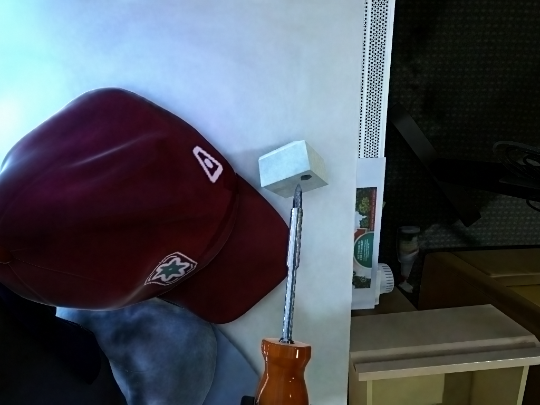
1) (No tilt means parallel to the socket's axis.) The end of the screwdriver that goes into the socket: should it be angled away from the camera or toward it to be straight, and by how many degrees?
Toward the camera, 5°

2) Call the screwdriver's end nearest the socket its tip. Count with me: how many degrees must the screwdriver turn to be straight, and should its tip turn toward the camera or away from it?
5 degrees, toward the camera.

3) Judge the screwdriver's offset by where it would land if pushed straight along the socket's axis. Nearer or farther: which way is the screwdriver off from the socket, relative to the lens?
Farther

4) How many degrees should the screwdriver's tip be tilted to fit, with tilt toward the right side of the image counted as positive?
-12°

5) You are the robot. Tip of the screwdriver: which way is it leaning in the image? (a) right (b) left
a

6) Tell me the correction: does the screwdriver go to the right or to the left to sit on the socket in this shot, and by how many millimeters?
To the right, 5.5 millimeters

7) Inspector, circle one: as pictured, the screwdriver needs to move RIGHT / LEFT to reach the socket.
Right
